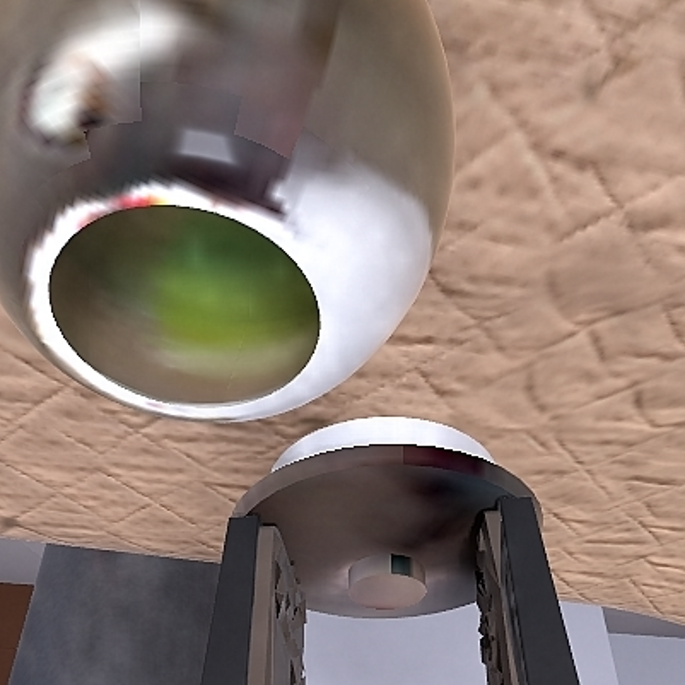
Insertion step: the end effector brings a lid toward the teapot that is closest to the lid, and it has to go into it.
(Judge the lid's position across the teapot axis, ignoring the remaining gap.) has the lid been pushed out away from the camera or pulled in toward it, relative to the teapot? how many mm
pushed out away from the camera, 16 mm

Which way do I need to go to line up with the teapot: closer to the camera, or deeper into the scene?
Closer to the camera.

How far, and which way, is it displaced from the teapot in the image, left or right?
31 mm right

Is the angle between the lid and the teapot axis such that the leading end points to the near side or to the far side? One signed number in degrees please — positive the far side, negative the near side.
0

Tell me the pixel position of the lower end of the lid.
(383, 490)

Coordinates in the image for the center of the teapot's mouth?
(187, 320)

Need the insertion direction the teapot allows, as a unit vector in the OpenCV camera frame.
[0.00, -0.80, 0.60]

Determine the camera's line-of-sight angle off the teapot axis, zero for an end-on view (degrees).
44

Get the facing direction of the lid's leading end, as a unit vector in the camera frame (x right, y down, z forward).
[0.00, -0.81, 0.59]

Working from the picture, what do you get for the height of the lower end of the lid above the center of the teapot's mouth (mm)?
17

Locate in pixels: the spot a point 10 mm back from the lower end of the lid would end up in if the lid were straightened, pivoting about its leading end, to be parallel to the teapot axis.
(385, 546)

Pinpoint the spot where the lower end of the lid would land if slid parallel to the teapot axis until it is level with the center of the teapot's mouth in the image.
(379, 404)

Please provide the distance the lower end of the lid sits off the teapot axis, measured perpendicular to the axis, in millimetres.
35
